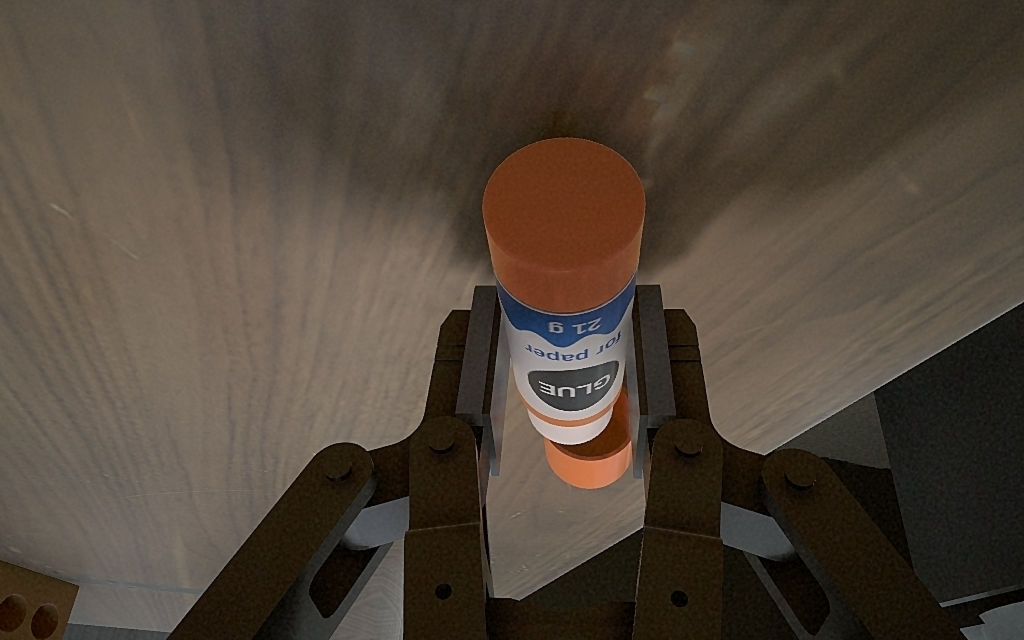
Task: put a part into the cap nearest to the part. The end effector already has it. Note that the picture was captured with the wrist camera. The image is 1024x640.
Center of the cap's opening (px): (589, 415)
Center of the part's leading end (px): (569, 403)
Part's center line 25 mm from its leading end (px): (568, 369)
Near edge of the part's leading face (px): (569, 444)
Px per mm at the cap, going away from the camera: 3.2
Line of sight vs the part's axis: 20°
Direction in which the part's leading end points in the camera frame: [0.08, 0.45, 0.89]
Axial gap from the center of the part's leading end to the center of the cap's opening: 4 mm
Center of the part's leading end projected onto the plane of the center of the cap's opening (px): (570, 409)
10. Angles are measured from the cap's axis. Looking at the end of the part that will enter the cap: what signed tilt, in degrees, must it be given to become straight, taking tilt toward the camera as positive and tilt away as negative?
5°
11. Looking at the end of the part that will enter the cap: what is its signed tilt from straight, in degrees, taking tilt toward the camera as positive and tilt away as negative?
-5°
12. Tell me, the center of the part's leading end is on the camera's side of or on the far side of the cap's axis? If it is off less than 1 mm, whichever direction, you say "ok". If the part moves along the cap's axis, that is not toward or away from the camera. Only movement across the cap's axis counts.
Far side
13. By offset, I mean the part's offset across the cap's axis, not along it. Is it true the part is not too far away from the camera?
No
